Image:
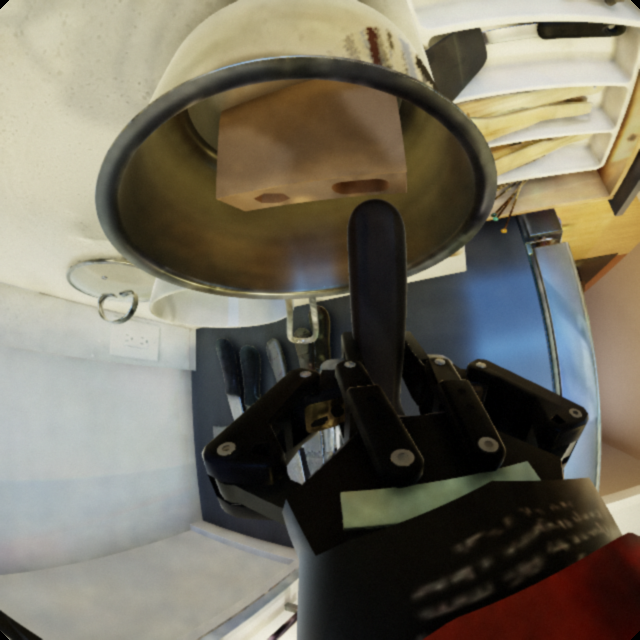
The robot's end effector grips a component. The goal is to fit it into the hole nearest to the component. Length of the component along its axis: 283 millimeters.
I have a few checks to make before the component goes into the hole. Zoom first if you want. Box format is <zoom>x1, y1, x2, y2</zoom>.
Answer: <zoom>220, 110, 540, 430</zoom>
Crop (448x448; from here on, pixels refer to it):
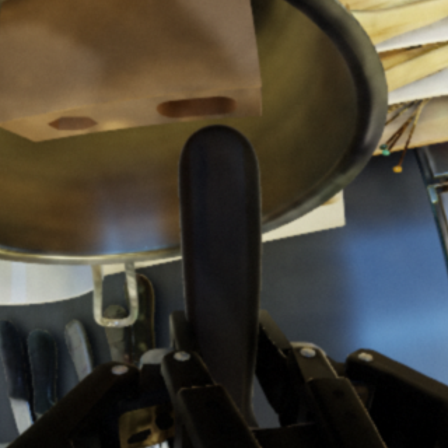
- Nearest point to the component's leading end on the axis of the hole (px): (198, 127)
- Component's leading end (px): (216, 125)
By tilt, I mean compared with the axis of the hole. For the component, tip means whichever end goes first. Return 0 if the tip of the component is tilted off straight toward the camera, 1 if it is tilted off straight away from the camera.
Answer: 0
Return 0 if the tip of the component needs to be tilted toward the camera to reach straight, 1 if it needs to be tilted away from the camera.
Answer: 1
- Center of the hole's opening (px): (197, 107)
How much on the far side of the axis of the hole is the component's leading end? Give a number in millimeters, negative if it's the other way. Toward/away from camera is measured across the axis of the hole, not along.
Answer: -2.2
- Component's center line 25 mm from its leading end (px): (219, 191)
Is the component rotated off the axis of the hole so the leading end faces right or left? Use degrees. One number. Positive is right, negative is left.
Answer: 0
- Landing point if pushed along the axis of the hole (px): (214, 104)
